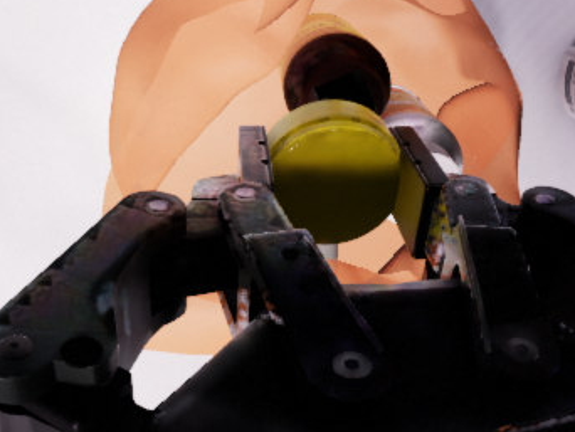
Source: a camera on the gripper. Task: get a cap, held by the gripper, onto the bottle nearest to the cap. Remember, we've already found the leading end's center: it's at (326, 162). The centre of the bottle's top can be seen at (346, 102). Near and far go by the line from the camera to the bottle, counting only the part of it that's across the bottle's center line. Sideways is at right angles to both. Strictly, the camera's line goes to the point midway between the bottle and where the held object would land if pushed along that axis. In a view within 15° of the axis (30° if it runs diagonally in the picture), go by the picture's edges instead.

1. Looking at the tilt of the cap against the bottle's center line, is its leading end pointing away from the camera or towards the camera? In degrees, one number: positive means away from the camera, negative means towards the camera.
-12.1
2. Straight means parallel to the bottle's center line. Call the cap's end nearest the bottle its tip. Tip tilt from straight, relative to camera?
12.1° toward the camera.
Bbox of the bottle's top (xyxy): [308, 64, 383, 139]
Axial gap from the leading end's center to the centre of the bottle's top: 77 mm
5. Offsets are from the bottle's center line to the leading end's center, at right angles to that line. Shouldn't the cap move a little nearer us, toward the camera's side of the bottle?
No
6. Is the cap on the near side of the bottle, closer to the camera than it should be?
Yes
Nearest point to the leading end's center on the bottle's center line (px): (383, 172)
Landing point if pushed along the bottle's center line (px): (305, 94)
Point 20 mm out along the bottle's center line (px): (353, 116)
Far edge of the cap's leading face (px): (349, 211)
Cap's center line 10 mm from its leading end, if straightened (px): (330, 175)
